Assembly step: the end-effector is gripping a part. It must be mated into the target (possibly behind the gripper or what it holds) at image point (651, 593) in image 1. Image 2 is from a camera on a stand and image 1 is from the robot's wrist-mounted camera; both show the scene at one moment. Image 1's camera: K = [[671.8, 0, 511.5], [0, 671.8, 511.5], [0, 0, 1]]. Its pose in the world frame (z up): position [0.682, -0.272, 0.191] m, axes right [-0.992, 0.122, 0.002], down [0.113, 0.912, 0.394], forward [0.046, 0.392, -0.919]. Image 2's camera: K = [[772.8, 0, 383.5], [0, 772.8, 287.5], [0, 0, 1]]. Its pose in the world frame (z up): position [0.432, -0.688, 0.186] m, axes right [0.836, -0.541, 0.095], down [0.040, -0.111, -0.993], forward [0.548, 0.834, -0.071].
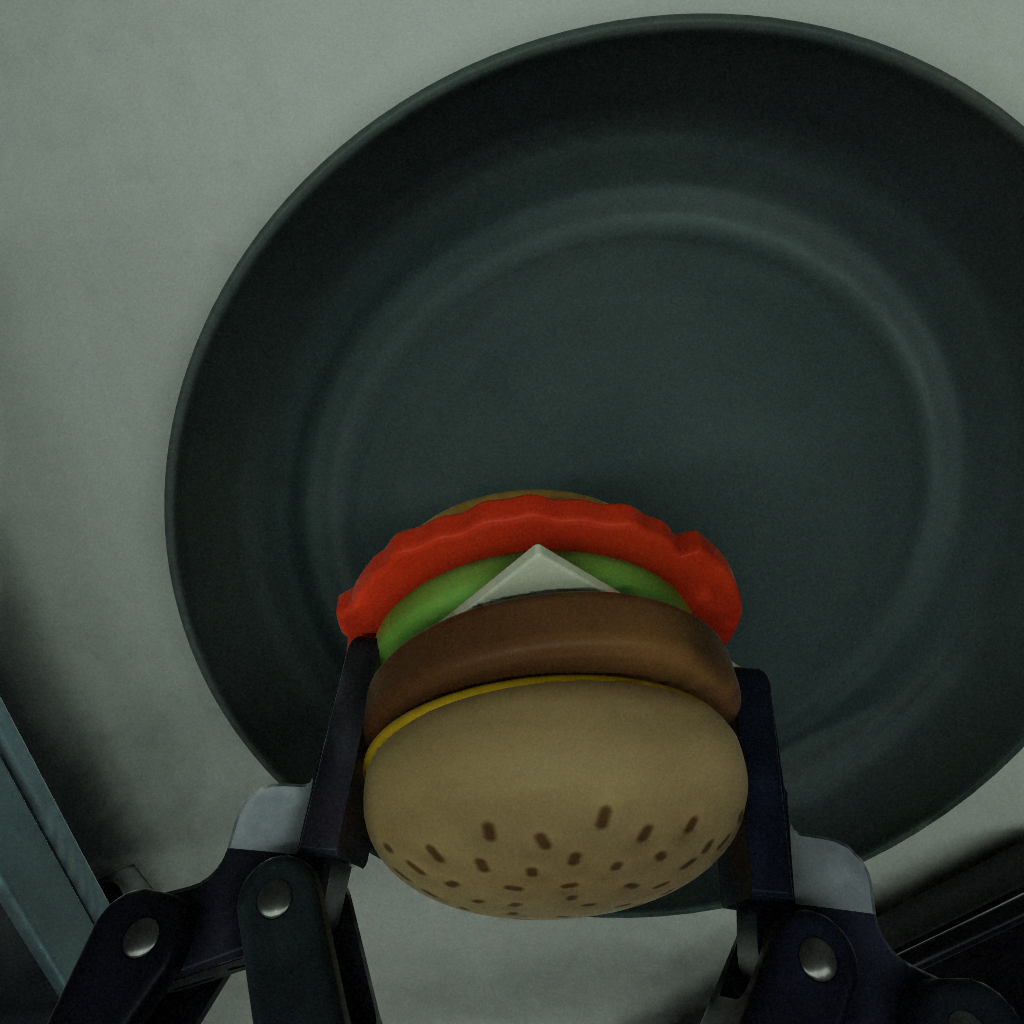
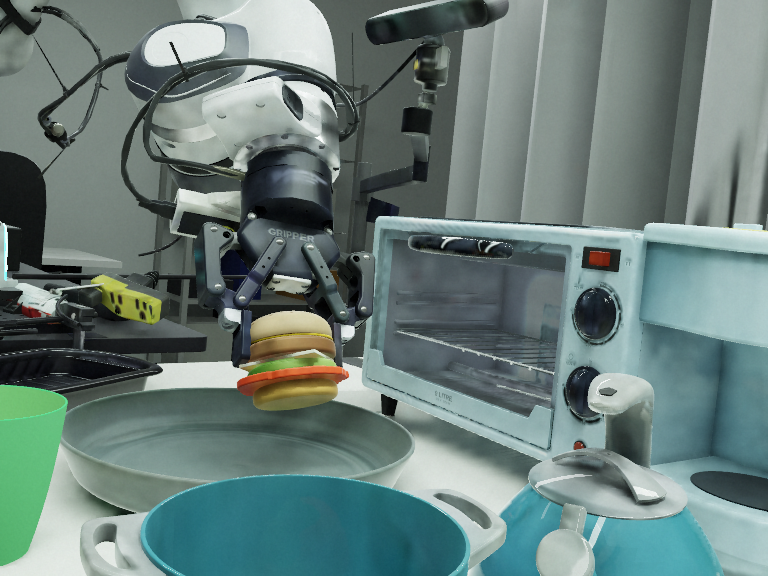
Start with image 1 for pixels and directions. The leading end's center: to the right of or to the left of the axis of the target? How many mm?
left, 28.6 mm

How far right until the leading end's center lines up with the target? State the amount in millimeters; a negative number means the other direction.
28.6

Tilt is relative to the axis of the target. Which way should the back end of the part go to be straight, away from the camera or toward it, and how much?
Toward the camera, 25 degrees.

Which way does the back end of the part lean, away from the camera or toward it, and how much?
Away from the camera, 25 degrees.

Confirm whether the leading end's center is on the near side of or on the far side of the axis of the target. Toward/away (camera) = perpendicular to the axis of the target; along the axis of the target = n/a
near side

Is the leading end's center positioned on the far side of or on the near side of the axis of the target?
near side
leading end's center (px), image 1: [525, 577]
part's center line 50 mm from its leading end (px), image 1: [543, 807]
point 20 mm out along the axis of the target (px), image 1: [667, 636]
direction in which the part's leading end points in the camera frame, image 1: [-0.05, -0.74, 0.67]
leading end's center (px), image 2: [296, 403]
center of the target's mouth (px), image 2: [242, 425]
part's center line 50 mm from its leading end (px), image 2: [288, 336]
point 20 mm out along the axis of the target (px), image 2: [244, 398]
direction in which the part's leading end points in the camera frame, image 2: [0.14, 0.95, -0.29]
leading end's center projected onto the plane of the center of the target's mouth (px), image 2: [293, 430]
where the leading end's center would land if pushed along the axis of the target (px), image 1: [524, 539]

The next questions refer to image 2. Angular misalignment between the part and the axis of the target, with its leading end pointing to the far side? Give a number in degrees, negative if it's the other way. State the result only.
-23

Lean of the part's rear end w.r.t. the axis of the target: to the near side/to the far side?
far side
